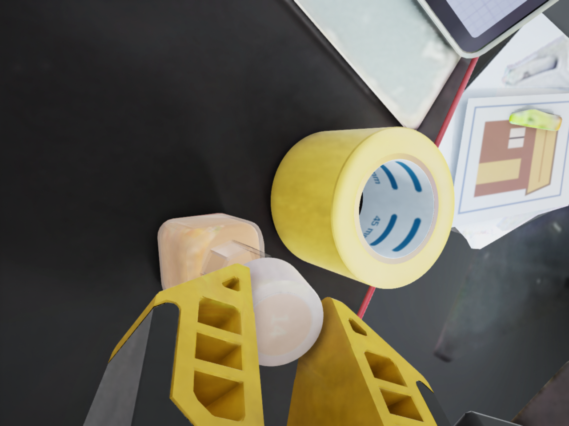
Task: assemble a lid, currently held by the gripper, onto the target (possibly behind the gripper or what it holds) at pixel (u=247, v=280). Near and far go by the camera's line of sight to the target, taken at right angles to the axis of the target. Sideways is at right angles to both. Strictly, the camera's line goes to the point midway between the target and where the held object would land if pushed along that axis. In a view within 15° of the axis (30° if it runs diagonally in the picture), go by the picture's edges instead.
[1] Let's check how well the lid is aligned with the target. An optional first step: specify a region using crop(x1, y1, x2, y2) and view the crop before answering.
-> crop(160, 230, 320, 390)
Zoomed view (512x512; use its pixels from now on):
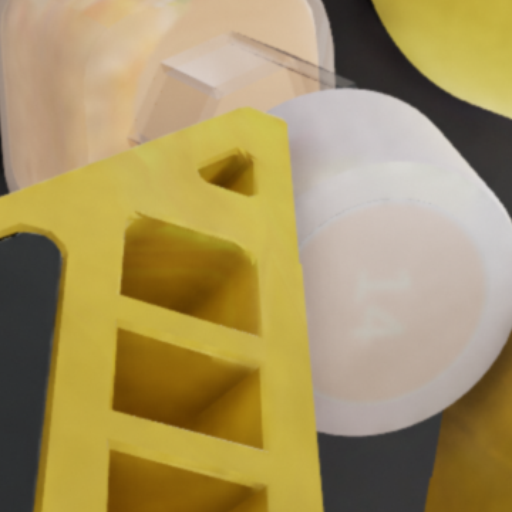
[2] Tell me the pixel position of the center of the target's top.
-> (281, 162)
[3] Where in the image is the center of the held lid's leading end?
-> (330, 217)
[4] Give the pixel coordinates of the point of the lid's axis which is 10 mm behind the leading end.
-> (357, 262)
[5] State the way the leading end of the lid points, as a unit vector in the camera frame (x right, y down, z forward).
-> [-0.30, -0.26, 0.92]
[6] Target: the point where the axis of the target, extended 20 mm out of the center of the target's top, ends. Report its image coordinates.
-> (374, 213)
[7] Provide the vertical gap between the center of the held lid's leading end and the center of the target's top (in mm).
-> 6.5 mm
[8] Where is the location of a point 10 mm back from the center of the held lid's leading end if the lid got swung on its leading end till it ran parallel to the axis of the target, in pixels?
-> (379, 245)
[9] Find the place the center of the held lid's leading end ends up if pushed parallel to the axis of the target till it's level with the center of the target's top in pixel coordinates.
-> (302, 201)
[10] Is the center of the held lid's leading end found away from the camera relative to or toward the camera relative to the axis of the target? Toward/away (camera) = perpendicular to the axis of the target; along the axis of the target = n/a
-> away
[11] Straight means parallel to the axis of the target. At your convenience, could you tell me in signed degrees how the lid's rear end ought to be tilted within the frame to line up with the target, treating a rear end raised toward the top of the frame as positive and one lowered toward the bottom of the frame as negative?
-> +14°
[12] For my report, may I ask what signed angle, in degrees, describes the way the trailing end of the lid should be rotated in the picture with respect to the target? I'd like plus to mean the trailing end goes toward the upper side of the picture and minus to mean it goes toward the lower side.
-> +14°
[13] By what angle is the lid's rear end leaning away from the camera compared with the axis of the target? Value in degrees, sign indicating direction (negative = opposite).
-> -6
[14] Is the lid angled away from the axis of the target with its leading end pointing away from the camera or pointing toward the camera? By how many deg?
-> away, 6 degrees
